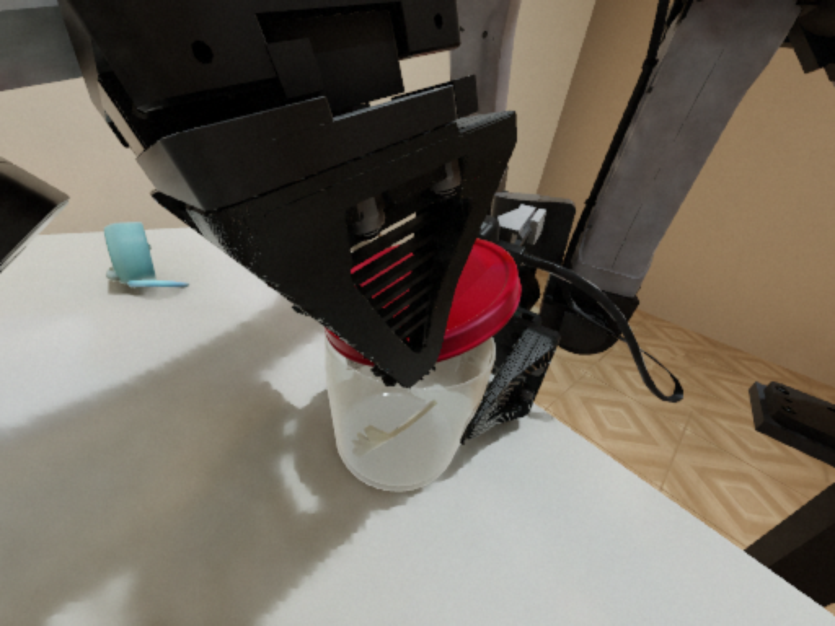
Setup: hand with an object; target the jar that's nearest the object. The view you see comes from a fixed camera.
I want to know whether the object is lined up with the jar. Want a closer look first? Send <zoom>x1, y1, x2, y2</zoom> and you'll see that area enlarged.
<zoom>320, 200, 610, 490</zoom>
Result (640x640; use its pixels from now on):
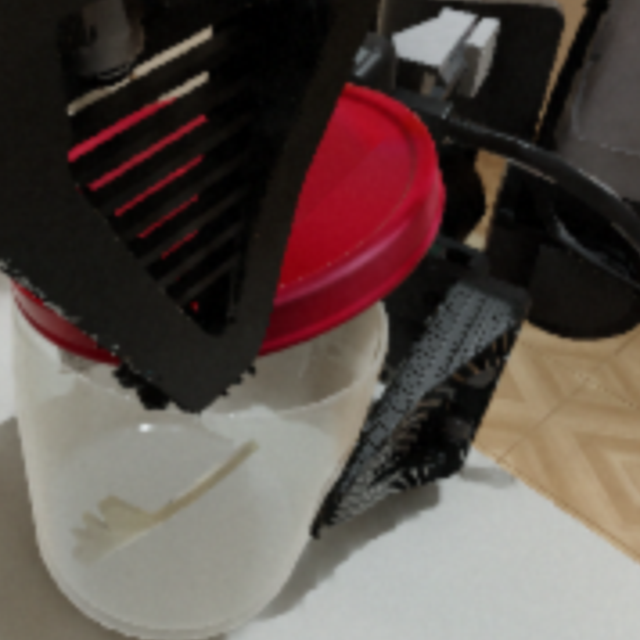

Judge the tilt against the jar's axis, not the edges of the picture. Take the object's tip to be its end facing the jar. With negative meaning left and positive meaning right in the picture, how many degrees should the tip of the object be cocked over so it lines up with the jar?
-20°

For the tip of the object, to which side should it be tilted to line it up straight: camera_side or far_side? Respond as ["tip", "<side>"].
["tip", "camera_side"]
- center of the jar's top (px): [205, 285]
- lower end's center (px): [218, 210]
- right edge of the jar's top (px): [388, 314]
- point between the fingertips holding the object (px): [87, 296]
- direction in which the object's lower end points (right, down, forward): [0.22, 0.78, 0.58]
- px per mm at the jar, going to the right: 4.0
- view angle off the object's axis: 58°
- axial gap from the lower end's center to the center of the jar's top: 21.0 mm
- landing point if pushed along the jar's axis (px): [207, 286]
